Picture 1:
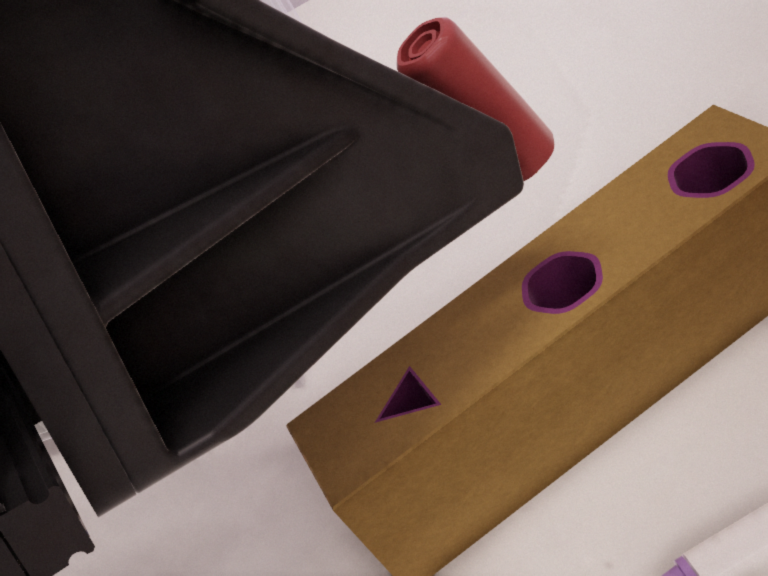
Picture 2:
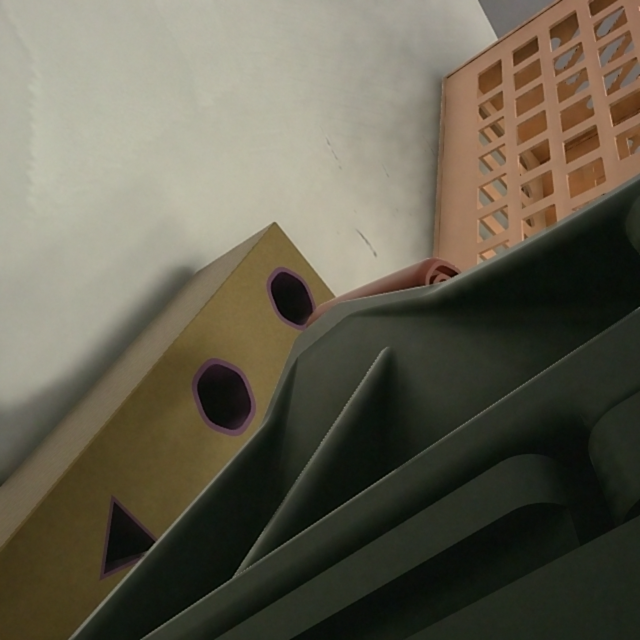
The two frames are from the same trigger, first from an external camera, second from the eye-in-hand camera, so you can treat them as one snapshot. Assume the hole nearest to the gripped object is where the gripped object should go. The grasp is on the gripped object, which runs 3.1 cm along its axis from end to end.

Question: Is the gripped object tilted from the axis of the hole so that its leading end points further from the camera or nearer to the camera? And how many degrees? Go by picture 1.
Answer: 2 deg further
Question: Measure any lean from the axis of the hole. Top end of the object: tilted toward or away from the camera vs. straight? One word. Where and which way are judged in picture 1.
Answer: toward
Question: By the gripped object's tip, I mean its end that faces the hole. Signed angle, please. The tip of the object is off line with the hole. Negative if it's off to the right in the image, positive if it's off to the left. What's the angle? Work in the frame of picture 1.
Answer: -14°
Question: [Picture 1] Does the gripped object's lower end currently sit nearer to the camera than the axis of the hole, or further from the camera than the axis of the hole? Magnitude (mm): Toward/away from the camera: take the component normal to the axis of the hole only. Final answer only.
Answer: 1.5 mm further
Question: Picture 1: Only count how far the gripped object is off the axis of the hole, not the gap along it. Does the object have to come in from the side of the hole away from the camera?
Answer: Yes
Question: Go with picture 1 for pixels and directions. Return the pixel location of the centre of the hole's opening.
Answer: x=561, y=281
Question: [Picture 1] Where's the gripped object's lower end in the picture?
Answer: x=525, y=157
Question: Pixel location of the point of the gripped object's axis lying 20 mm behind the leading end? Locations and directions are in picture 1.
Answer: x=459, y=84
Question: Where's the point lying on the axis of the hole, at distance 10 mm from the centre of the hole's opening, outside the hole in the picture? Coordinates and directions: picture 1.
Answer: x=544, y=246
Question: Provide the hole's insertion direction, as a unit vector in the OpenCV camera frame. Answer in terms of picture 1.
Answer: [0.44, 0.67, 0.60]
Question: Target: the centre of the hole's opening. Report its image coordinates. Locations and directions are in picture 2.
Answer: x=225, y=396
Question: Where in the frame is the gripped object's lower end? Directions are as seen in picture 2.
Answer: x=332, y=336
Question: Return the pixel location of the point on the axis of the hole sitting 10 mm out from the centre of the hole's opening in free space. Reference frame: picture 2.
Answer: x=256, y=381
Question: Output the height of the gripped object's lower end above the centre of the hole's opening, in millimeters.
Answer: 29.2
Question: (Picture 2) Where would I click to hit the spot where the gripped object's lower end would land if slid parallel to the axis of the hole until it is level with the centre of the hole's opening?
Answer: x=233, y=383
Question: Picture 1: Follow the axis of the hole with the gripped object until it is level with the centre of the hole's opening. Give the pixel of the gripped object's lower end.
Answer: x=577, y=268
